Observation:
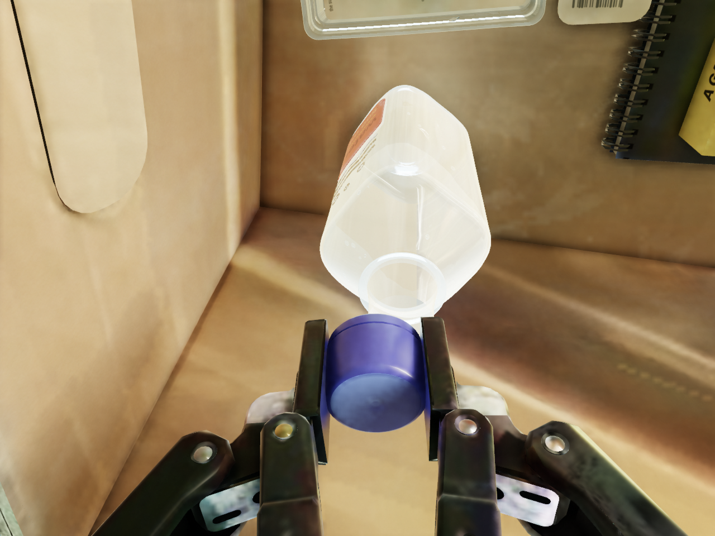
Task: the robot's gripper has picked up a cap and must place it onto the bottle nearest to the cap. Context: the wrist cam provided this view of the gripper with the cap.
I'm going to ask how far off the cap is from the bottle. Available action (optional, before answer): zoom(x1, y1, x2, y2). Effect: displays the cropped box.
zoom(270, 190, 540, 460)
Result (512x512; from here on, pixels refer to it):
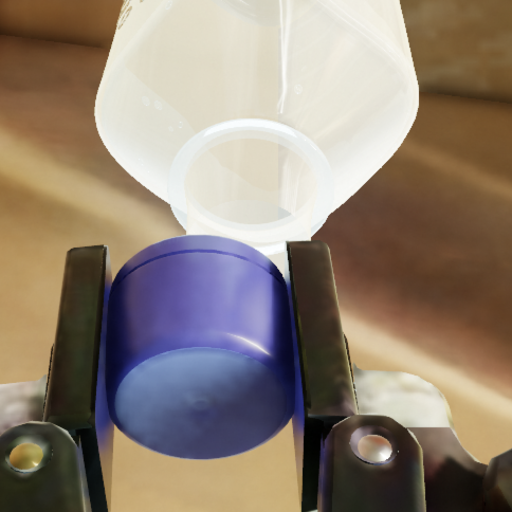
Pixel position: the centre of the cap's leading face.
(198, 298)
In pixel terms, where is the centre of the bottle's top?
(247, 249)
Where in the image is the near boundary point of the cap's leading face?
(202, 230)
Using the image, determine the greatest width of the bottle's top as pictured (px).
124
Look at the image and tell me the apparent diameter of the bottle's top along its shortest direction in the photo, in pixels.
95
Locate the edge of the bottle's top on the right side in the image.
(311, 254)
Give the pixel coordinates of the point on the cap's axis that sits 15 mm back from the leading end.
(200, 369)
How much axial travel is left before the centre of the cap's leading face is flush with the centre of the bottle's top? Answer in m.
0.0226 m
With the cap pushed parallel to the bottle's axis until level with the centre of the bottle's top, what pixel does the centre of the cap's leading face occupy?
(207, 213)
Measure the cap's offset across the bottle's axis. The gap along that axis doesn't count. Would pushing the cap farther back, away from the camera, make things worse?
No
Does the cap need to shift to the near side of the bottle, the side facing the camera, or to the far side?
far
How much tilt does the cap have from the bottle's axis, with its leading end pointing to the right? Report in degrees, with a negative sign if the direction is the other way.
-5
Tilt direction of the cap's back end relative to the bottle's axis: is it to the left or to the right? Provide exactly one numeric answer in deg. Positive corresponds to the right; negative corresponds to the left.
5
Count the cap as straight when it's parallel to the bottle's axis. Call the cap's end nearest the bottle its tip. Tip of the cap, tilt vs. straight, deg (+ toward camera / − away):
3°
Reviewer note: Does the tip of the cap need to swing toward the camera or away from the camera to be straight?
The tip needs to swing 3° away from the camera.
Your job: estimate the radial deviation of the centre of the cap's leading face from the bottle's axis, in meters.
0.0110
